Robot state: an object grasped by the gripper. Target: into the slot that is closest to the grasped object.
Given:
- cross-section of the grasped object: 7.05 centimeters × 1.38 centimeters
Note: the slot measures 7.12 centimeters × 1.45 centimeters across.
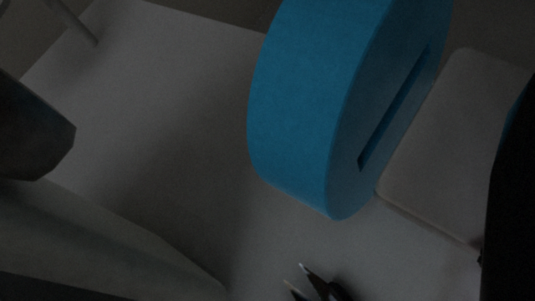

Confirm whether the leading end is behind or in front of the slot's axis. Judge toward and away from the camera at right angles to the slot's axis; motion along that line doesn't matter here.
In front
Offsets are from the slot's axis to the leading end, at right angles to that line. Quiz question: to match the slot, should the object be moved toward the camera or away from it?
Away from it
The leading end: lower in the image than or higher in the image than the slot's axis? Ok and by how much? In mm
Lower, 3.9 mm
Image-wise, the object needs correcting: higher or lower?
Higher
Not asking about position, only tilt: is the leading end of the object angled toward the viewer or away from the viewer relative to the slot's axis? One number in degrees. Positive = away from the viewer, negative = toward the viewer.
-9
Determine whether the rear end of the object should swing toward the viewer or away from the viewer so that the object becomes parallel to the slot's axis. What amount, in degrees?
Toward, 9°
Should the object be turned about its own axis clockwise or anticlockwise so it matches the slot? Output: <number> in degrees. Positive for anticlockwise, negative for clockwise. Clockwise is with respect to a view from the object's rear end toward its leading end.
-2
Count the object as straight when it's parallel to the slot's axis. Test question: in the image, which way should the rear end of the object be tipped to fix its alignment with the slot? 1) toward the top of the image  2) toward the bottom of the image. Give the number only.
1
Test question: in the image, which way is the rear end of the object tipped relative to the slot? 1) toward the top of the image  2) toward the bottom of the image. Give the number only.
2
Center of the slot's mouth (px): (396, 103)
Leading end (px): (412, 119)
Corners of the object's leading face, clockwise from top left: (455, 44), (446, 63), (369, 194), (372, 186)
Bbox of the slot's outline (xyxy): [356, 35, 431, 173]
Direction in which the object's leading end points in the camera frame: [-0.82, -0.47, 0.34]
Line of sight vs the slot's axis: 76°
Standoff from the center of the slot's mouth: 13.7 mm
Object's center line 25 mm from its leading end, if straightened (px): (479, 143)
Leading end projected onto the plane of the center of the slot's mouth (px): (380, 107)
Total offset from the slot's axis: 21.1 mm
